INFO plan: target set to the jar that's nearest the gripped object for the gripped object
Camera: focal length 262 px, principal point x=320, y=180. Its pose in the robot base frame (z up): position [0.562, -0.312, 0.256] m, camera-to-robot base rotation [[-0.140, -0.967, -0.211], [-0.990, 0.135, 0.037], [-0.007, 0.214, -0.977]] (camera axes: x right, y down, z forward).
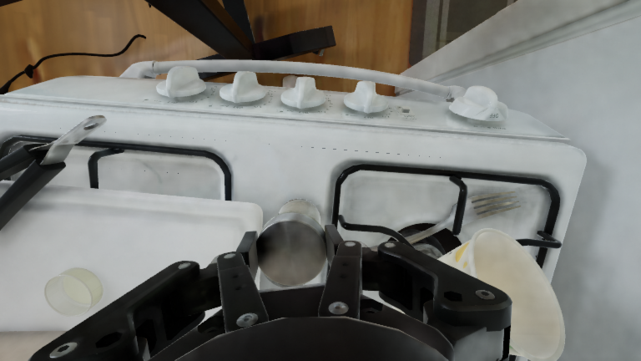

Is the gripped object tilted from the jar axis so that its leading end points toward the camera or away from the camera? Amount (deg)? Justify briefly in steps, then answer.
Leading end at x=293, y=243
10 mm back along its center line: x=291, y=251
If it were straight, that would be at x=291, y=251
The difference has a component of 0.1 px toward the camera
At about 1.47 px/mm, that's 0.1 / 1.47 = 0.1 mm
Its rear end leans asin(0.1 / 10) = 1° that way, so its leading end points away from the camera
Answer: 1° away
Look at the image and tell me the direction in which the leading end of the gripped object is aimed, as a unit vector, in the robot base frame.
[-0.01, -0.01, -1.00]
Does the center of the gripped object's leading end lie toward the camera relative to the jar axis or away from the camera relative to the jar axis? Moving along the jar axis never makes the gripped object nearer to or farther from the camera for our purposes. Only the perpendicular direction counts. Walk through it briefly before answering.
Leading end at x=293, y=243, jar at x=288, y=263
Gap along the axis ≈ 3.8 mm
Pushed straight on, it lands at x=293, y=241
Its miss has a component of 23.1 px toward the camera
Scale that way ≈ 1.34 px/mm
Offset = 23.1 / 1.34 = 17.2 mm
Answer: toward
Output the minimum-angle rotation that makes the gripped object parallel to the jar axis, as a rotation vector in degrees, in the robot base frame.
[0, -1, 0]
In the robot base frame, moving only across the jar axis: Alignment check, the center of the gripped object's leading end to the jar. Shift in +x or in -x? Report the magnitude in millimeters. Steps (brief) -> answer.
Move right ≈ 0.0 mm, along [-0.37, -0.93, 0.00]
Move away from the camera ≈ 17.2 mm, along [-0.93, 0.37, 0.00]
x: 0.0 × -0.37 + 17.2 × -0.93 = -16.0 mm
Answer: 16.0 mm -x
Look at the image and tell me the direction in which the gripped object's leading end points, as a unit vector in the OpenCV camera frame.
[0.02, -0.20, 0.98]
